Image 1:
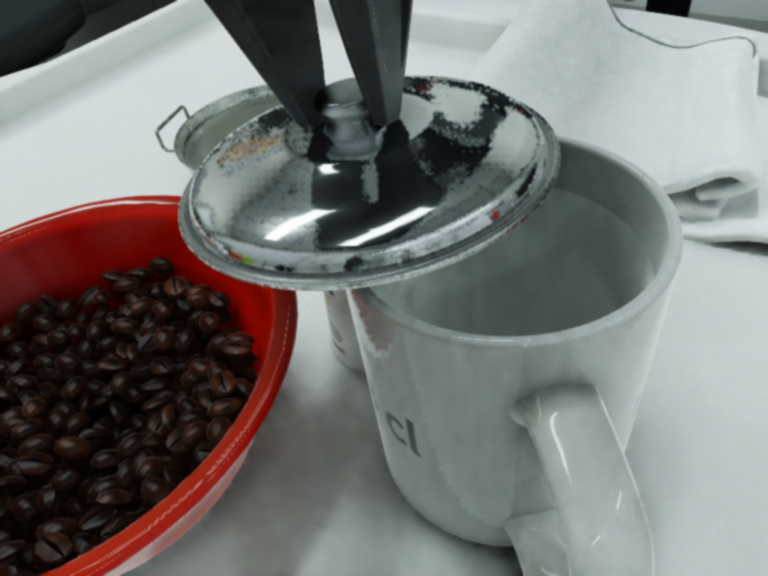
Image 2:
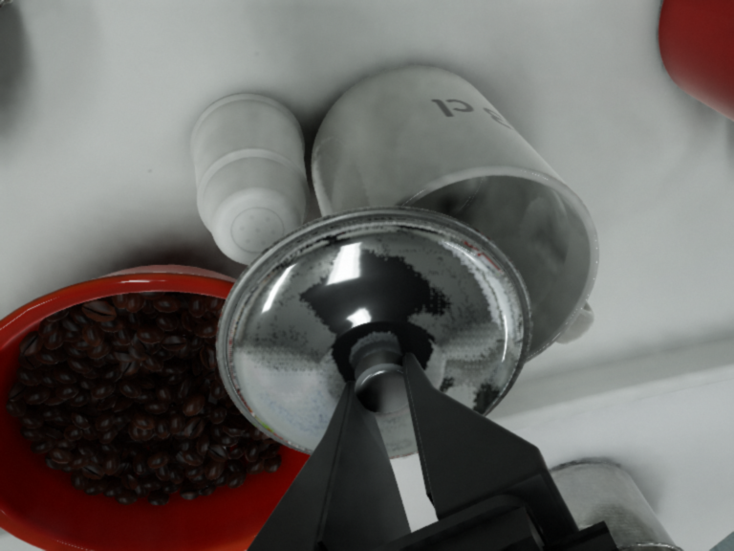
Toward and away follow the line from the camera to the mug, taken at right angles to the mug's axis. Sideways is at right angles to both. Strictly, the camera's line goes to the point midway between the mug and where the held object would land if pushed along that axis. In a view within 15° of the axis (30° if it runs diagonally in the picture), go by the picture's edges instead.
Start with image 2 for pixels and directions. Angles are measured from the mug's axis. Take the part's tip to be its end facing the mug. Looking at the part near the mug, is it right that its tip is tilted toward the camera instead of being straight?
No
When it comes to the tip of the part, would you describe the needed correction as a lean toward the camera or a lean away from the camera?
Toward
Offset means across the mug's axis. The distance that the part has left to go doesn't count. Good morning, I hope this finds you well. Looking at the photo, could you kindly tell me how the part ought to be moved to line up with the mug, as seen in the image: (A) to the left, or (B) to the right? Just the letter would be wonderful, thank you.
B
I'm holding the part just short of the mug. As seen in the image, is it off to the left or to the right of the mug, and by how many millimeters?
To the left, 35.4 mm
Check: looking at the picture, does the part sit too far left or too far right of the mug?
Too far left
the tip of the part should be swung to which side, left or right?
left
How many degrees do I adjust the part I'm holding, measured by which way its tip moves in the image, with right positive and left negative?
-4°
